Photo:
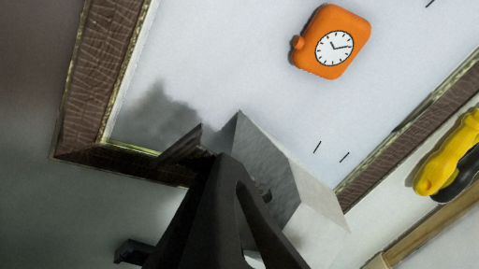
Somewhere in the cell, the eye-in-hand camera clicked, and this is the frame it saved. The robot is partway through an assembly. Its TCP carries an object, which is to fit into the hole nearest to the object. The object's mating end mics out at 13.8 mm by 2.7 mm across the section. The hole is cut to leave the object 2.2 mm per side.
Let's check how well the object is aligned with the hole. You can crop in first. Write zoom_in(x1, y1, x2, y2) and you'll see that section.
zoom_in(190, 120, 310, 240)
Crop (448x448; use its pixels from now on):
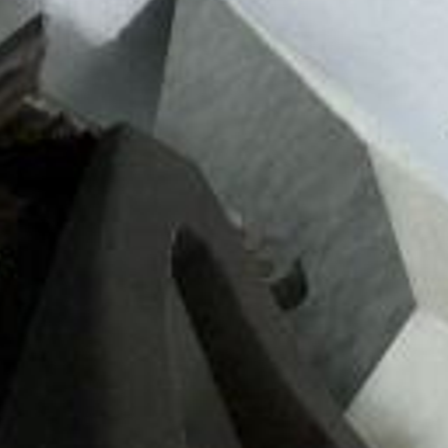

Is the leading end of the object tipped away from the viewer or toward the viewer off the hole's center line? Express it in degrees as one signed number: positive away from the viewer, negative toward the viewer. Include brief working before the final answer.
Leading end at (255, 273)
30 mm back along its center line: (98, 186)
If it were straight, that would be at (98, 180)
The difference has a component of 2.6 px toward the viewer
At about 4.57 px/mm, that's 2.6 / 4.57 = 0.6 mm
Its rear end leans asin(0.6 / 30) = 1° that way, so its leading end points away from the viewer
Final answer: +1

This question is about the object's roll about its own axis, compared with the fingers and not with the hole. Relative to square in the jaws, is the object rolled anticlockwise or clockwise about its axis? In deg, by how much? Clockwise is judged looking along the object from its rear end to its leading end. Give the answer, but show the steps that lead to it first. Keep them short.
Across its leading end, its midline runs from (222, 292) to (289, 253)
Square in the fingers, that would run from (222, 291) to (289, 254)
So it's rolled about 1° anticlockwise
Final answer: Anticlockwise, 1 degree

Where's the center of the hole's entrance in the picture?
(254, 309)

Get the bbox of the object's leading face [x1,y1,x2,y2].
[222, 245, 289, 294]

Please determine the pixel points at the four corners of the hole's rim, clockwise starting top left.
(202, 319), (300, 255), (310, 297), (209, 361)

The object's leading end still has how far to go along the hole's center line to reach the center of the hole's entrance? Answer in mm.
2.9 mm

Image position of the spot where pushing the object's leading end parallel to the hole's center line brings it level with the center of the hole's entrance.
(269, 281)

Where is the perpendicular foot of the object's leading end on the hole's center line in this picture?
(240, 301)
